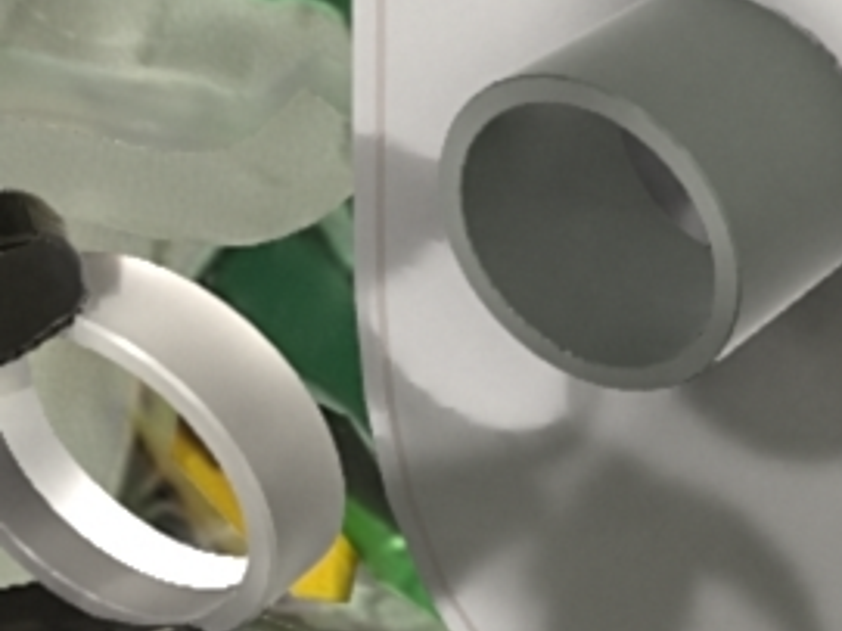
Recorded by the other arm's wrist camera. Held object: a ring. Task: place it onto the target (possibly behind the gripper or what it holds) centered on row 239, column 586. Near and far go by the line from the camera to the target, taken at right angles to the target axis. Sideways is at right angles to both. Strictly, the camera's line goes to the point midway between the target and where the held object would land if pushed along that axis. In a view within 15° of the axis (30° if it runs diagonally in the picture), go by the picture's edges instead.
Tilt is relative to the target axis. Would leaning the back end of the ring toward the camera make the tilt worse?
No
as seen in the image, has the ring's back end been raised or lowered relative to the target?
it's been lowered.
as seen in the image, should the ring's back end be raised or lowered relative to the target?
it should be raised.
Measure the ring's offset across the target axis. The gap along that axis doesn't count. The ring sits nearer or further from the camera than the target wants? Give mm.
Further, 11.0 mm.
